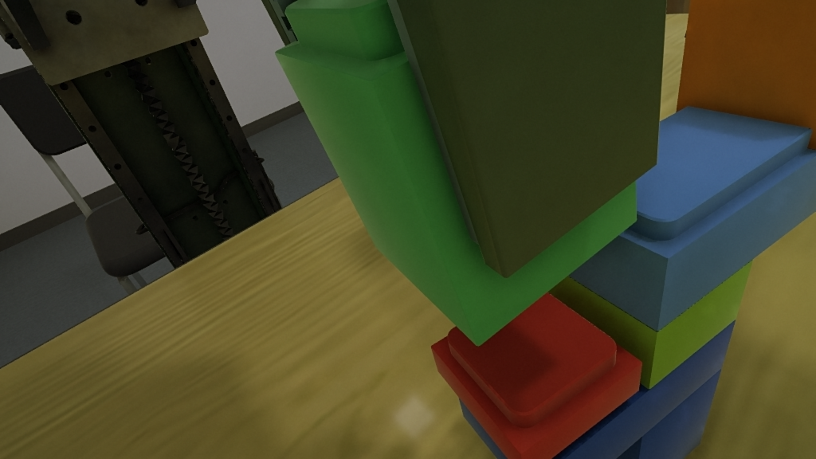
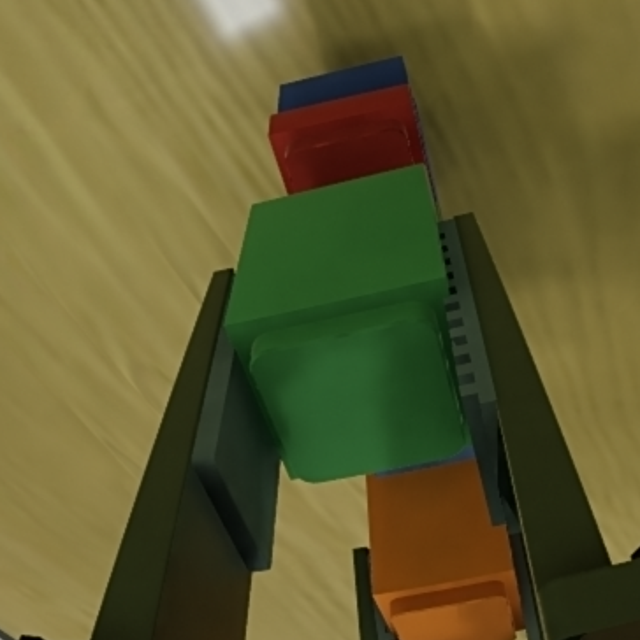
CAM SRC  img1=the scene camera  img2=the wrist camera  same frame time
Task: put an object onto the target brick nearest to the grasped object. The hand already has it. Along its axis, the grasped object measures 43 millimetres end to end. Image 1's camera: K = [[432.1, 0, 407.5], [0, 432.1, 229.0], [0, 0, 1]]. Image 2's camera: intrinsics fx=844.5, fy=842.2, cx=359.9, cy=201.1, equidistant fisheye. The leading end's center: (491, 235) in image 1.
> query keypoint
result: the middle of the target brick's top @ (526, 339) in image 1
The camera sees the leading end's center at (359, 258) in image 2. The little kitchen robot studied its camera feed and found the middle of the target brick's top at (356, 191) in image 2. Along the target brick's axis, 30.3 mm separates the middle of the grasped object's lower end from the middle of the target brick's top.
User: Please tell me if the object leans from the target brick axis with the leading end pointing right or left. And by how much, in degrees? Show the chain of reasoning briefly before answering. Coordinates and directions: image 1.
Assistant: Leading end at (491, 235)
10 mm back along its center line: (478, 190)
If it were straight, that would be at (484, 186)
The difference has a component of 6.9 px left
At about 6.34 px/mm, that's 6.9 / 6.34 = 1.1 mm
Its back end leans asin(1.1 / 10) = 6° that way, so its leading end points right
=> right, 6°

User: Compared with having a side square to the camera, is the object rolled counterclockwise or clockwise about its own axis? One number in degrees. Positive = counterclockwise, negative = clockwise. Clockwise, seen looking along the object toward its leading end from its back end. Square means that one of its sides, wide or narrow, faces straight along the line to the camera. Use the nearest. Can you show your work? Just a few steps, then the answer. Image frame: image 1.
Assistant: Across its leading end, its midline runs from (418, 289) to (558, 187)
Square to the camera, that would run from (404, 260) to (585, 209)
So it's rolled about 30° counterclockwise
=> 30

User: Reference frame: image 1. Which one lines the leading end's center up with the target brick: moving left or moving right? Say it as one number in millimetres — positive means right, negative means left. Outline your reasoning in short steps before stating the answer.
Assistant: Leading end at (491, 235), target brick at (526, 339)
Gap along the axis ≈ 30.3 mm
Pushed straight on, it lands at (507, 349)
Its miss has a component of 20.0 px left
Scale that way ≈ 4.8 px/mm
Offset = 20.0 / 4.8 = 4.2 mm
=> 4.2

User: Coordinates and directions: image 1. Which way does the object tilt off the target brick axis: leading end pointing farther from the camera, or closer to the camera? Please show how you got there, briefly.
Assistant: If it were straight, the object would be seen about 53° from end-on
It's seen about 49° from end-on
Its back end leans 53 - 49 = 4° closer to the camera, so its leading end points farther from the camera
=> farther

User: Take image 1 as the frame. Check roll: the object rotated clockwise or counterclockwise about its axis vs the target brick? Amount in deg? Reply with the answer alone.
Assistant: counterclockwise, 1°

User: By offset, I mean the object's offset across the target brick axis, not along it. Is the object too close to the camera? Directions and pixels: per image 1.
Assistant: Yes.

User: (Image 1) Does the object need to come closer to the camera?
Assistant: No.

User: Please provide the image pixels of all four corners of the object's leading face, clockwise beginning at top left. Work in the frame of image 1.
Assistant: (375, 247), (500, 163), (638, 221), (478, 348)

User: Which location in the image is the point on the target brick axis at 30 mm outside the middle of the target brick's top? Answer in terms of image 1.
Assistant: (515, 226)

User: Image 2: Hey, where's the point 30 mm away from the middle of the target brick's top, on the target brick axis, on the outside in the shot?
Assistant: (362, 277)

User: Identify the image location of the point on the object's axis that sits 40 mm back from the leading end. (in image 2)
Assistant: (361, 395)

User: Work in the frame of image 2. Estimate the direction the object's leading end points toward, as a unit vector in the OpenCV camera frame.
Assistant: [-0.01, -0.44, 0.90]

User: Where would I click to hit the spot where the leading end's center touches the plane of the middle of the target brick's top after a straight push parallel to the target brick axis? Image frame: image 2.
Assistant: (353, 173)

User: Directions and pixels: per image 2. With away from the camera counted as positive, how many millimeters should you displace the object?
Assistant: 4.8 mm
